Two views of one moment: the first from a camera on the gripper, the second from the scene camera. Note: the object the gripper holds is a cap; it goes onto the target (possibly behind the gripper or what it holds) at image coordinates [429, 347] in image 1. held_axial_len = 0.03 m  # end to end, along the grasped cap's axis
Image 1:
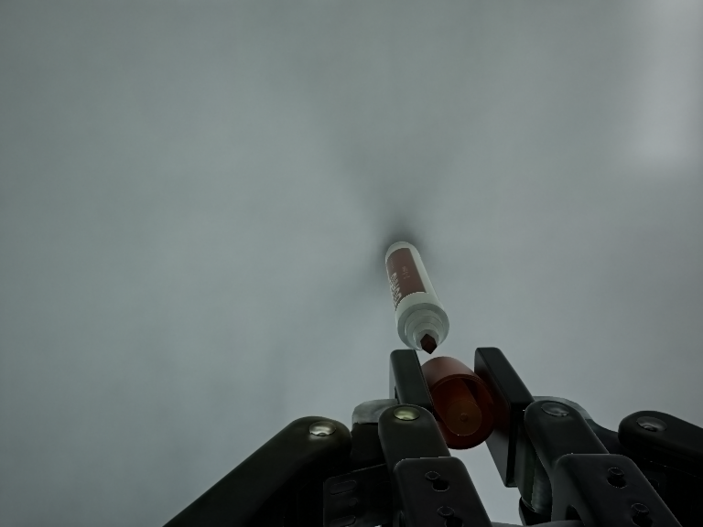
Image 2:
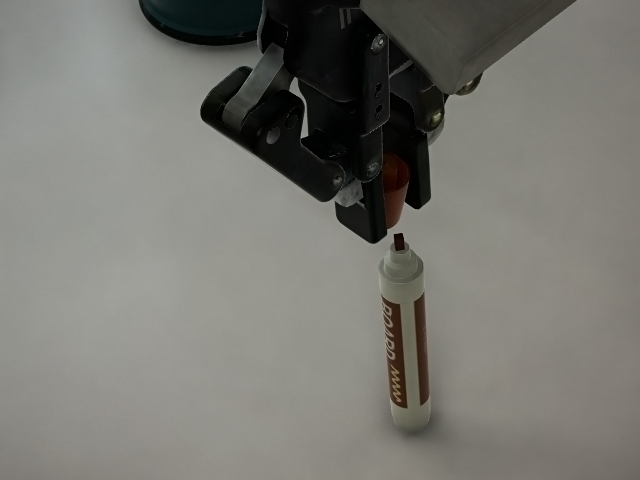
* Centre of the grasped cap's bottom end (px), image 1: (443, 386)
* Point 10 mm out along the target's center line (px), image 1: (433, 361)
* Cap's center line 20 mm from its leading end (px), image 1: (456, 405)
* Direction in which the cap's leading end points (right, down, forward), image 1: [-0.01, -0.04, 1.00]
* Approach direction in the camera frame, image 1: [0.01, -0.27, 0.96]
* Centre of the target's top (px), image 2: (398, 236)
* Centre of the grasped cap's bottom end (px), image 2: (377, 211)
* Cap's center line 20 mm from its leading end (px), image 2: (382, 180)
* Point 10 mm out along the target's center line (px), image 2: (397, 217)
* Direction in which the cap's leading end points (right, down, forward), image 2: [-0.06, 0.56, 0.82]
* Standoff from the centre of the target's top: 10.5 mm
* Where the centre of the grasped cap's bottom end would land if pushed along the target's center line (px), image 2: (379, 230)
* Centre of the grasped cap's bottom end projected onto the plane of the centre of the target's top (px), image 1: (438, 370)
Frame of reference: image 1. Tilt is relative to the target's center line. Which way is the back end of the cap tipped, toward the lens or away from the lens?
Toward the lens
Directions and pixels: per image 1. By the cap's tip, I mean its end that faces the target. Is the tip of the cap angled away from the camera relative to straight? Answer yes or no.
yes
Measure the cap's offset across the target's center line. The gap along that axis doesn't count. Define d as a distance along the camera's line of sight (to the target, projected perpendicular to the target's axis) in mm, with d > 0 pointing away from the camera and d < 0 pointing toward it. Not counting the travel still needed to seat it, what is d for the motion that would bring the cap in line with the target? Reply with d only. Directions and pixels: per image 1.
-8.2
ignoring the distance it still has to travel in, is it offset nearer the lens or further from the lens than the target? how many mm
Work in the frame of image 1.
further from the lens, 8.2 mm
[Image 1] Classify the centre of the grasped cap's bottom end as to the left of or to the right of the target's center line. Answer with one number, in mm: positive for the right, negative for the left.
0.5
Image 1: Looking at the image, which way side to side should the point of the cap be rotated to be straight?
Right
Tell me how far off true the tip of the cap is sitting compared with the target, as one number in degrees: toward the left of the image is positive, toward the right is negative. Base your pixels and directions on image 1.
5°
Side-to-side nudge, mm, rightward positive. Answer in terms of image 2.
7.4 mm
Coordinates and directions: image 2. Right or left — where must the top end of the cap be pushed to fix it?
It must be pushed to the left.
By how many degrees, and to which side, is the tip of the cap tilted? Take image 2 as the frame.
8° to the left
